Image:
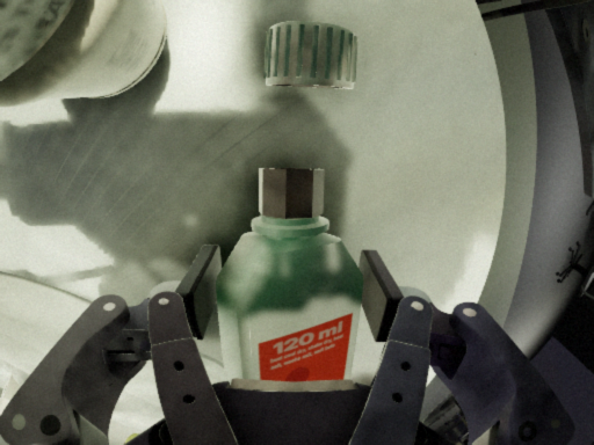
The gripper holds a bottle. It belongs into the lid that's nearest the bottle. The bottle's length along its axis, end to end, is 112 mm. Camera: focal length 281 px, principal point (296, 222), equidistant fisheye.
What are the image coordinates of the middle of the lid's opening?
(309, 85)
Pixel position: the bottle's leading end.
(291, 168)
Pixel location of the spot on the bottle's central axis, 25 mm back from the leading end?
(289, 232)
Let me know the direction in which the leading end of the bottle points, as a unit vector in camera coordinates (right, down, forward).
[0.03, -0.98, -0.20]
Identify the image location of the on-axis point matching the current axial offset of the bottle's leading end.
(304, 170)
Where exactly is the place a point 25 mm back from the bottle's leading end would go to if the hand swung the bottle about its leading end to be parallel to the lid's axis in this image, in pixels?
(288, 227)
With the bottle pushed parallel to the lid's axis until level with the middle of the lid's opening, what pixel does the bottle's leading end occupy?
(294, 85)
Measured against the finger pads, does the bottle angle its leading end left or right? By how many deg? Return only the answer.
0°
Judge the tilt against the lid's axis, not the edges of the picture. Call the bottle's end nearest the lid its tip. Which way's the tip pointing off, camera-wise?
Away from the camera.
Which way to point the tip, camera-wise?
Toward the camera.
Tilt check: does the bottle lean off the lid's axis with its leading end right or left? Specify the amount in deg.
1° left
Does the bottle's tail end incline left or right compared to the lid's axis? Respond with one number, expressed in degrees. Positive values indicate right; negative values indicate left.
1
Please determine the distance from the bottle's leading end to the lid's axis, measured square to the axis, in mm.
6
